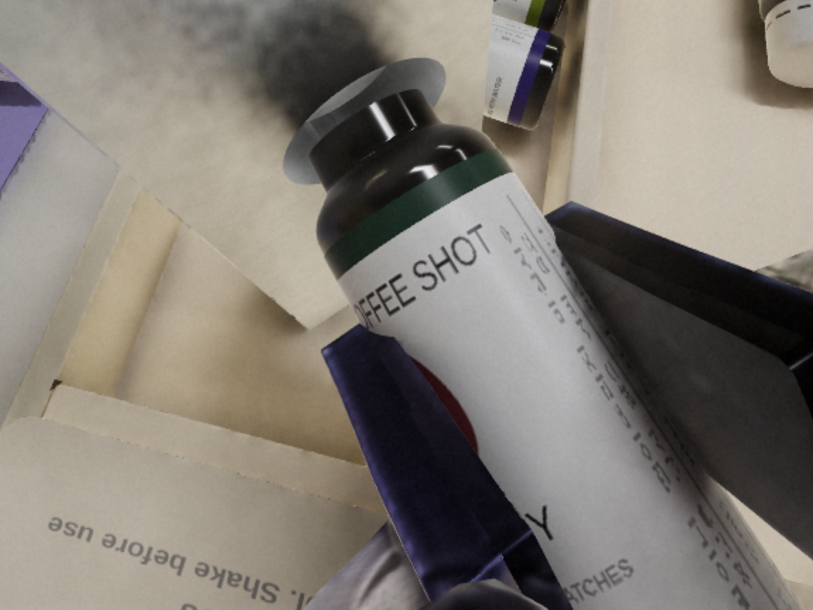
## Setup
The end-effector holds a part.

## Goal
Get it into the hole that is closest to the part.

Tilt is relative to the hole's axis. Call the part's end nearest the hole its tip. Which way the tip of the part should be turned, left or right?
It should be turned to the left.
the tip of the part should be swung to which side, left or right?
left
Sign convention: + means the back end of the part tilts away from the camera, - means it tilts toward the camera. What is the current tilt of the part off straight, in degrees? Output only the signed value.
+9
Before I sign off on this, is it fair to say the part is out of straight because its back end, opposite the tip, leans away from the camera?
Yes
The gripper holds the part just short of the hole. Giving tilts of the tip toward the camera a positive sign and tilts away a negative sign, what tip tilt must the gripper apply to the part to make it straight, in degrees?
-9°
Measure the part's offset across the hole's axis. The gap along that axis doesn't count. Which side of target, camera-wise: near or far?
Near.
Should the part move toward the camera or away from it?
away
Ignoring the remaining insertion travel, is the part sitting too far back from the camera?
No.
